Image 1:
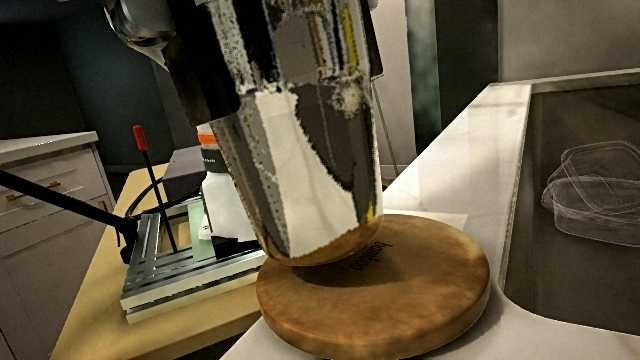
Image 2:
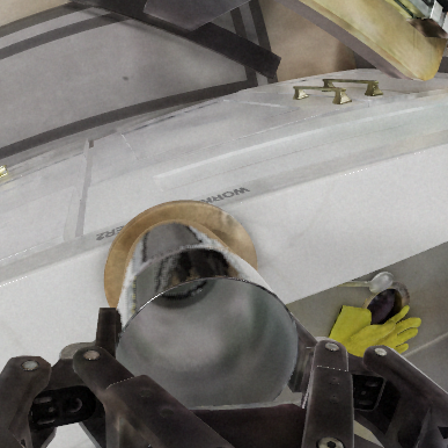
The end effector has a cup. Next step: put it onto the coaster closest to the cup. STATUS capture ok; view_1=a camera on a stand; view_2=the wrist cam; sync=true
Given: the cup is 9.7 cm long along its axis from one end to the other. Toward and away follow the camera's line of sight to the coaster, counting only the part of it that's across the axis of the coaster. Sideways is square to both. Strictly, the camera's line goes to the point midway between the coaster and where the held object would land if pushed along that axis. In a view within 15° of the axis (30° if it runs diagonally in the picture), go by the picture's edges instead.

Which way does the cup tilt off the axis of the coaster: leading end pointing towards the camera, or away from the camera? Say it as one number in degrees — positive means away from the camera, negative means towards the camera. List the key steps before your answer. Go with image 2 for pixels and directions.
If it were straight, the cup would be seen about 27° from end-on
It's seen about 22° from end-on
Its rear end leans 27 - 22 = 5° towards the camera, so its leading end points away from the camera
So: 5

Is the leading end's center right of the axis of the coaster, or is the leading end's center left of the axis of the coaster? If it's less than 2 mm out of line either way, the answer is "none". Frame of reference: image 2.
none

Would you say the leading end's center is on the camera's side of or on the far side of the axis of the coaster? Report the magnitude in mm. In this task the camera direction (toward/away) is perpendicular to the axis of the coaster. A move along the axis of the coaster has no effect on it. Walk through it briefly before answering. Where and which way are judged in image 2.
Image 2: leading end at [174, 263], coaster at [183, 281]
Image 1: leading end at [325, 239], coaster at [366, 258]
Let g be the gap along the axis, d the offset away from image 2's camera, and s the offset to the right in image 2
s ≈ -0.9 mm
In image 2 it looks -11.4 mm out along the axis: 0.5 g + 0.87 d = -11.4
In image 1 it looks 9.9 mm out along the axis: 0.86 g - 0.18 d + 0.47 s = 9.9
Solving: g = 8.3 mm, d = -17.9 mm
So: 17.9 mm to the camera's side
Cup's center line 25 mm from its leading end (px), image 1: [311, 188]
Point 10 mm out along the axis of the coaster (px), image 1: [363, 237]
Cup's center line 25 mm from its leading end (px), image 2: [180, 280]
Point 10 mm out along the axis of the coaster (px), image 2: [187, 288]
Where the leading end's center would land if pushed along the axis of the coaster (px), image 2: [171, 257]
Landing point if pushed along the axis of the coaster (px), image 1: [327, 256]

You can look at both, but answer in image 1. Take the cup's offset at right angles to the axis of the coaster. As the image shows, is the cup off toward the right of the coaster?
No
